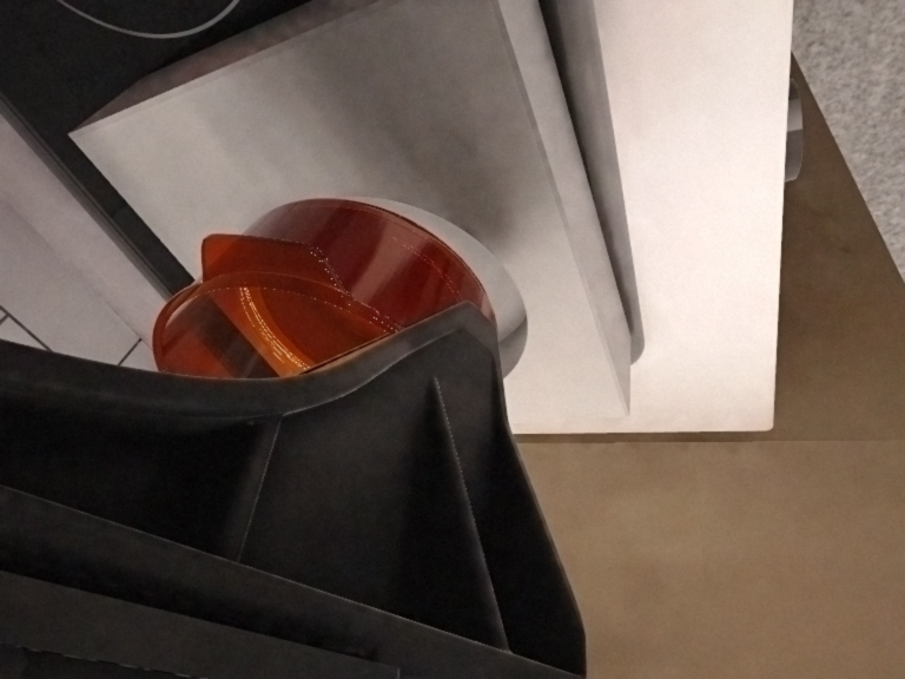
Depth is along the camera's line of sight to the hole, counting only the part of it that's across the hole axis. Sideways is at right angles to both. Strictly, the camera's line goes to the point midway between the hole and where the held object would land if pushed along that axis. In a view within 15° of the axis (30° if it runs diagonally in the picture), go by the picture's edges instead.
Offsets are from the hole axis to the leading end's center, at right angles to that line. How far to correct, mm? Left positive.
-7 mm
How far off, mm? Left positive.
7 mm
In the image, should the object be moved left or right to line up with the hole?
Right
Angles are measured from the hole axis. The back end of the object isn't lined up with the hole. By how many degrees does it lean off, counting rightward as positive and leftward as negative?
-2.5°
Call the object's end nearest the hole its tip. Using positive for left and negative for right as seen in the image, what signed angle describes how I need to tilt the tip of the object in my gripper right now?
2.5°
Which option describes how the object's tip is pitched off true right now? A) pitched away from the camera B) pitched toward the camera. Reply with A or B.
A
